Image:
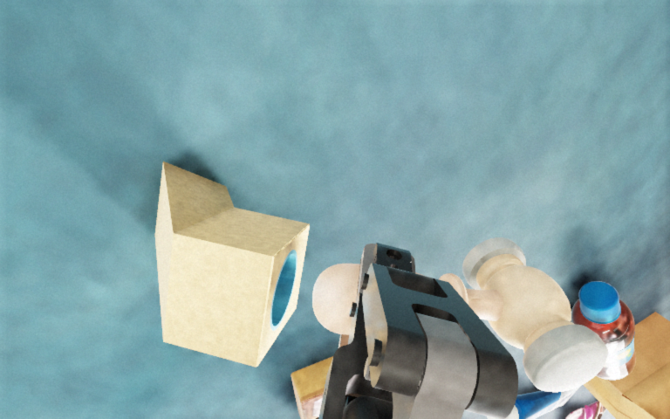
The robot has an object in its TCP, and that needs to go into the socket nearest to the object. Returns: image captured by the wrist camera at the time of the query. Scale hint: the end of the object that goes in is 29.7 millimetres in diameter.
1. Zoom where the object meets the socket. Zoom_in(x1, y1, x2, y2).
zoom_in(250, 39, 630, 419)
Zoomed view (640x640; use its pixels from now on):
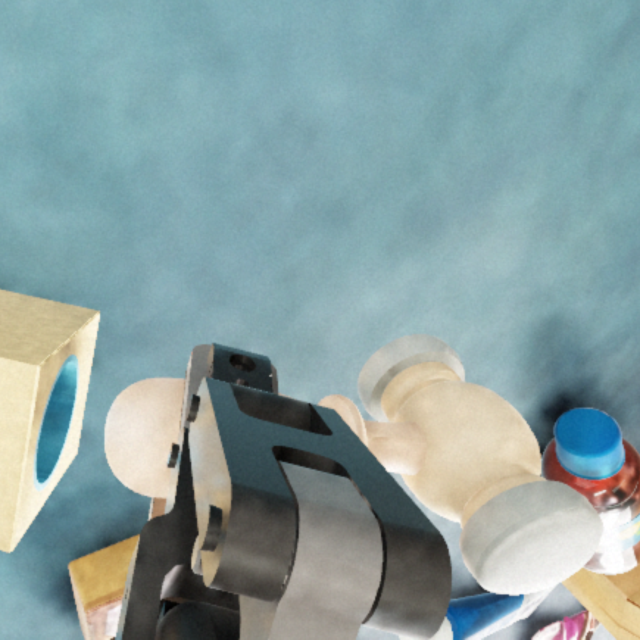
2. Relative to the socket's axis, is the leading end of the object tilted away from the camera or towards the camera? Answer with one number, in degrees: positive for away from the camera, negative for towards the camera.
-21
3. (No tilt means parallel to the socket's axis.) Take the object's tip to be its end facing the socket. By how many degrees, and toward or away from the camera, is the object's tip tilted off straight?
21 degrees, toward the camera.
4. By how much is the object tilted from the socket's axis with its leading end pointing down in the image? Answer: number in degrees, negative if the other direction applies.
11
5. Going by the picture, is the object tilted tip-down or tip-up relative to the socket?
tip-down
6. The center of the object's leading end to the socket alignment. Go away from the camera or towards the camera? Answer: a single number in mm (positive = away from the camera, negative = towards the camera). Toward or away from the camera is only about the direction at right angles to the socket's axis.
-2.4
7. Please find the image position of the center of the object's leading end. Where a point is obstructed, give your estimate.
[106, 434]
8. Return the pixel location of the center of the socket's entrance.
[57, 421]
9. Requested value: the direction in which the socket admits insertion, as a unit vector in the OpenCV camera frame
[-0.97, -0.20, 0.14]
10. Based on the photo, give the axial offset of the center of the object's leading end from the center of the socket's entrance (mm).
12.3 mm
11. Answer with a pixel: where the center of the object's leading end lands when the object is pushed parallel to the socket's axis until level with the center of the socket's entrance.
[59, 422]
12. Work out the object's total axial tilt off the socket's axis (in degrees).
23°
